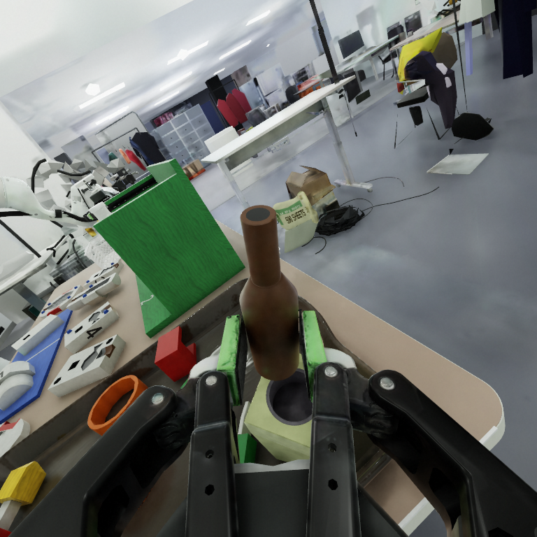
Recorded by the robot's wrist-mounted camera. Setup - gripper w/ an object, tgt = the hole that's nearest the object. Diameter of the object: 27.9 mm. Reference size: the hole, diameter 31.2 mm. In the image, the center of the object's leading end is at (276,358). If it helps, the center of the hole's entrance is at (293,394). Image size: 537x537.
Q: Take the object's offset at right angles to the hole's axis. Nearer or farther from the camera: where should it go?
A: nearer
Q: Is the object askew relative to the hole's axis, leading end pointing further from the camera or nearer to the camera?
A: nearer
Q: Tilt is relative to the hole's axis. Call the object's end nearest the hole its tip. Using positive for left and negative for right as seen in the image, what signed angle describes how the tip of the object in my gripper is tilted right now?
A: 2.5°
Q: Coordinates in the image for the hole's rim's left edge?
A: (269,399)
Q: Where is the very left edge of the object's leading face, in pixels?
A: (253,362)
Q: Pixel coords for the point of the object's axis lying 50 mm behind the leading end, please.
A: (269,307)
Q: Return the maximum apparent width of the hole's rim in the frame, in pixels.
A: 51 px
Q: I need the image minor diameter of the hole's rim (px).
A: 49 px
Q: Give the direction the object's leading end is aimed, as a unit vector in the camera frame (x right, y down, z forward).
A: [0.08, 0.73, 0.68]
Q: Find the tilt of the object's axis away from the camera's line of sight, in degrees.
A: 29.6 degrees
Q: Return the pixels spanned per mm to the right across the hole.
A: 1.6
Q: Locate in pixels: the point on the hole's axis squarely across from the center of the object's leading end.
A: (291,380)
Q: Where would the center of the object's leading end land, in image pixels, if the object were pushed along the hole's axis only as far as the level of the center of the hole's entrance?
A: (279,374)
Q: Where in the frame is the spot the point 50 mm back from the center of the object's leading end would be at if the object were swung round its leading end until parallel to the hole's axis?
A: (266,314)
